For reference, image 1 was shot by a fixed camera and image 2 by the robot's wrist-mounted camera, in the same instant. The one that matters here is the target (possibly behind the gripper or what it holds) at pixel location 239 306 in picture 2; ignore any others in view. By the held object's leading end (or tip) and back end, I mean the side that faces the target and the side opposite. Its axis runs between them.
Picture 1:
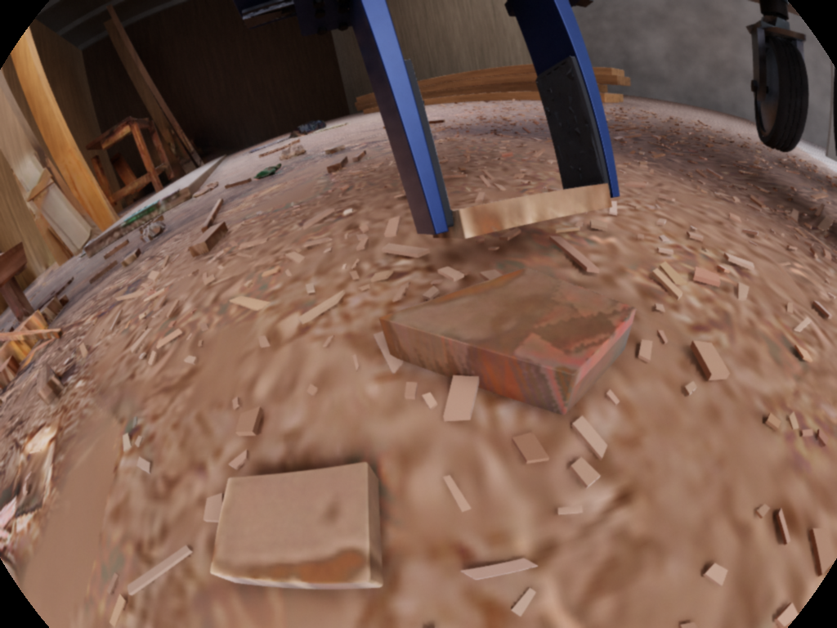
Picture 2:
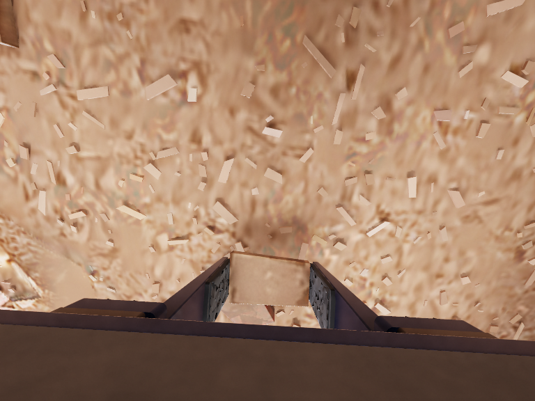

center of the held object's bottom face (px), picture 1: [522, 220]
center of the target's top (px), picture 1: [512, 309]
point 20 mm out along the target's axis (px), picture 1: [511, 233]
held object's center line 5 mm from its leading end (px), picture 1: [519, 206]
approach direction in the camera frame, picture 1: [0.17, 0.78, 0.60]
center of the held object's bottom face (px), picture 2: [269, 275]
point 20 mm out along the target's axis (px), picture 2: [234, 328]
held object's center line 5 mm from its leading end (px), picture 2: [269, 278]
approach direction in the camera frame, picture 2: [0.05, -0.29, 0.95]
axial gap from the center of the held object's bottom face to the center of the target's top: 6 mm
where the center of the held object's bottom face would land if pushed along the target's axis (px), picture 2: [269, 270]
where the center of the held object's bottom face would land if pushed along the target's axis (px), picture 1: [522, 236]
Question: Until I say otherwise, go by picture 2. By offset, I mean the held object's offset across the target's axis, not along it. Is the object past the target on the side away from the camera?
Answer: No
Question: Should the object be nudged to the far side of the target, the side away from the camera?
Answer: Yes
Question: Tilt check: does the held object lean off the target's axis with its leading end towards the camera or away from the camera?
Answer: away
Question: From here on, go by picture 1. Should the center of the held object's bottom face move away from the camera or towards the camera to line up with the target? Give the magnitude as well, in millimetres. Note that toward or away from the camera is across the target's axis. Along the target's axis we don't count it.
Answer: 41 mm towards
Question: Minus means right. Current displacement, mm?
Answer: -3 mm
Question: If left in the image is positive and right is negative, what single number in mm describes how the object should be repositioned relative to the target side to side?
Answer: +3 mm
